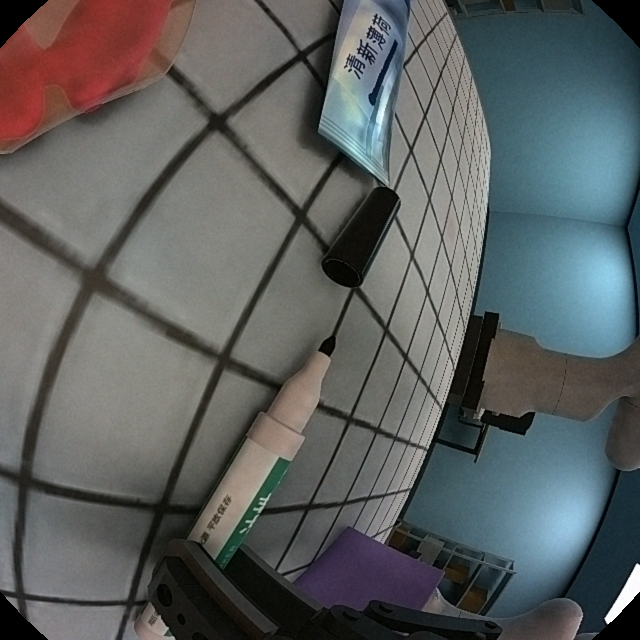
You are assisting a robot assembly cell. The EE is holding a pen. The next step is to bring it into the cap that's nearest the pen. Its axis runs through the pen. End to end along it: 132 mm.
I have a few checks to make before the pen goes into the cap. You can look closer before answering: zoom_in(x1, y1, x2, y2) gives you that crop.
zoom_in(230, 250, 460, 480)
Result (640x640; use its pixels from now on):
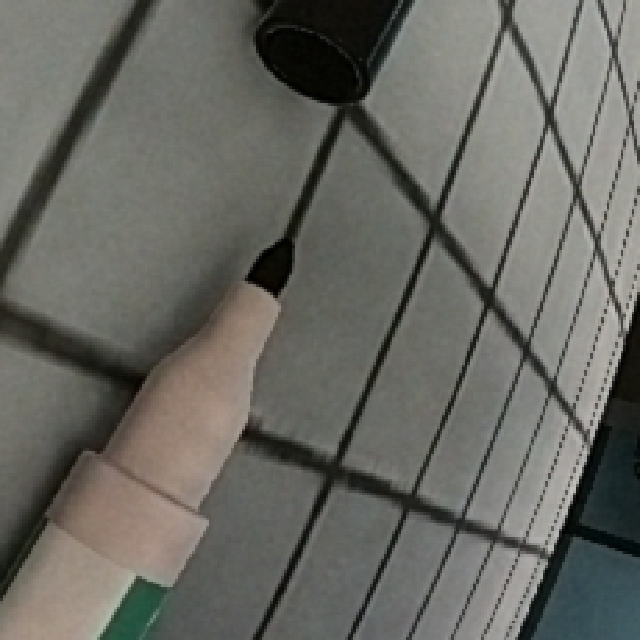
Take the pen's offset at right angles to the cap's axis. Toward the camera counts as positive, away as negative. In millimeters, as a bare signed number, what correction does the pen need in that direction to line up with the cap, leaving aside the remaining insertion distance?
6.5
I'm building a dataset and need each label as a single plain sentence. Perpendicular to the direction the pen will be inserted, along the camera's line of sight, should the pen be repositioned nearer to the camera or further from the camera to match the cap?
It should be repositioned nearer to the camera.
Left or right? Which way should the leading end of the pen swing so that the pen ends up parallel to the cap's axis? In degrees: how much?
Left, 1°
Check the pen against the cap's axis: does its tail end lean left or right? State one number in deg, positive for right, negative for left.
-1
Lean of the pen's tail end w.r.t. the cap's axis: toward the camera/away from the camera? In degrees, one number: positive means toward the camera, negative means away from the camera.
-1
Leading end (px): (288, 241)
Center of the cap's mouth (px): (309, 65)
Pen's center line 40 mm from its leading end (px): (106, 554)
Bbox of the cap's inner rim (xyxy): [264, 29, 357, 99]
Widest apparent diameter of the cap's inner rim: 103 px
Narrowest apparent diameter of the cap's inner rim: 54 px
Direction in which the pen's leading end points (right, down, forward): [0.48, -0.80, 0.35]
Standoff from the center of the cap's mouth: 17.6 mm
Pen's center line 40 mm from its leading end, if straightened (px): (111, 557)
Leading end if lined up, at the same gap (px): (237, 188)
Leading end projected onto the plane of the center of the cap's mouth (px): (353, 121)
